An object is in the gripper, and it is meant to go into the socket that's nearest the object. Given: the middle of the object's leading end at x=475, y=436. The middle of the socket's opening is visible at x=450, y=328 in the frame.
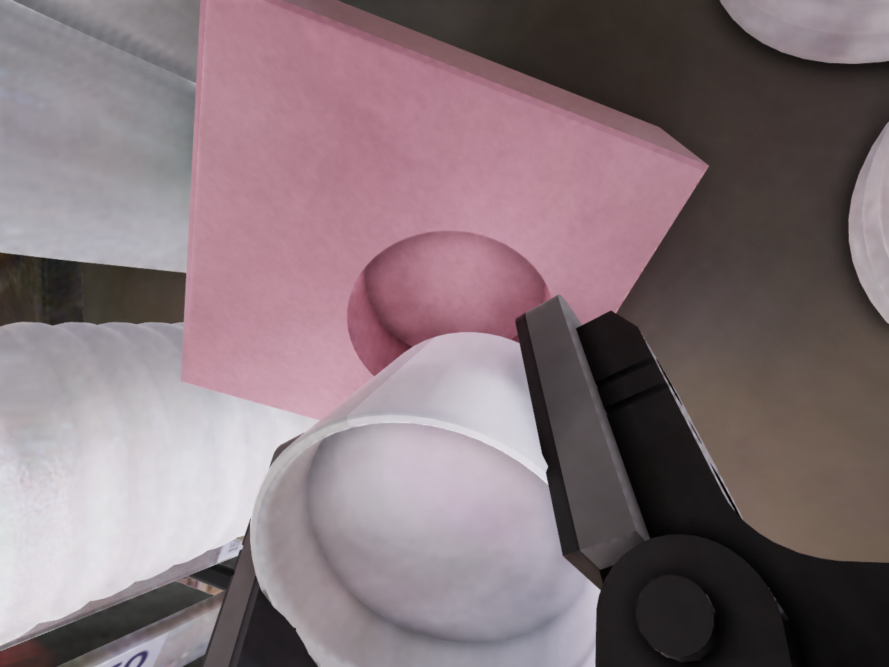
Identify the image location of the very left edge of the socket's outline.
x=346, y=323
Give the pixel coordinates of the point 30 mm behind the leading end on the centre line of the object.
x=432, y=553
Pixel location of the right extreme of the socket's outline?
x=555, y=333
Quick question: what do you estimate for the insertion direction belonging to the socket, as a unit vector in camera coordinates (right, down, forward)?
[0.06, -0.56, 0.83]
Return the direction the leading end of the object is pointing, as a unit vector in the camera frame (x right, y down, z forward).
[0.24, -0.30, 0.92]
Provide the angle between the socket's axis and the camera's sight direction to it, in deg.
34 deg
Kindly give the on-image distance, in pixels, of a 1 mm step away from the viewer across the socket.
3.6
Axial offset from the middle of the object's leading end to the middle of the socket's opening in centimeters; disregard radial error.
3.14 cm
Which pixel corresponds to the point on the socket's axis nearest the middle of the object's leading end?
x=441, y=426
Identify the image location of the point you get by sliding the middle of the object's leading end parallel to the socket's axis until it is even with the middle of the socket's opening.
x=476, y=336
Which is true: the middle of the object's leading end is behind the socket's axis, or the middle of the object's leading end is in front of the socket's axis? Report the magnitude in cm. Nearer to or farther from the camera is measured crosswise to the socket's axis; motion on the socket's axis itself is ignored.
Behind, 0.19 cm
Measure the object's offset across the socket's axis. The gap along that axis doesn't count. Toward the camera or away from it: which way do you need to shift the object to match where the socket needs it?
Toward
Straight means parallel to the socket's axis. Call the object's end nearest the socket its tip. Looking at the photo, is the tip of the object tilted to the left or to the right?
To the right.
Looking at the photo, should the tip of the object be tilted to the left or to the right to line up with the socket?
To the left.
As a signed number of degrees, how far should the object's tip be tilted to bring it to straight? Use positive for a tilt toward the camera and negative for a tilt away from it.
+16°
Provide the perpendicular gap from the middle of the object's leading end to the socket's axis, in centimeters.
0.63 cm
